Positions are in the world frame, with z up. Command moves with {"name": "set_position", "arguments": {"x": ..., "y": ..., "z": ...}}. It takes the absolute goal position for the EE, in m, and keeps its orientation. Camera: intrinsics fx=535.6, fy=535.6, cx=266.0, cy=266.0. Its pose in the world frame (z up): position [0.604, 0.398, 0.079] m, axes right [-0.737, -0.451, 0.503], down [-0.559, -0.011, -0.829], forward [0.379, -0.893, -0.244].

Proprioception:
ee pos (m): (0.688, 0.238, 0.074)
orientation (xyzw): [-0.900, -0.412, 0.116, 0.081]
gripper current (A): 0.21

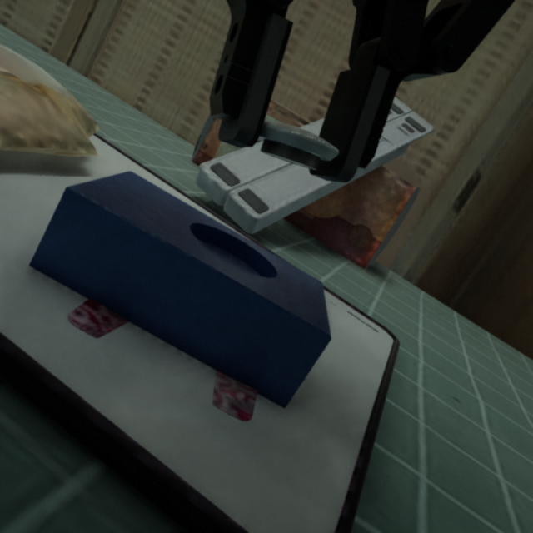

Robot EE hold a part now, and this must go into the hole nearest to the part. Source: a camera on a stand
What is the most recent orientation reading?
[-0.900, -0.412, 0.116, 0.081]

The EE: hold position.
{"name": "set_position", "arguments": {"x": 0.688, "y": 0.238, "z": 0.074}}
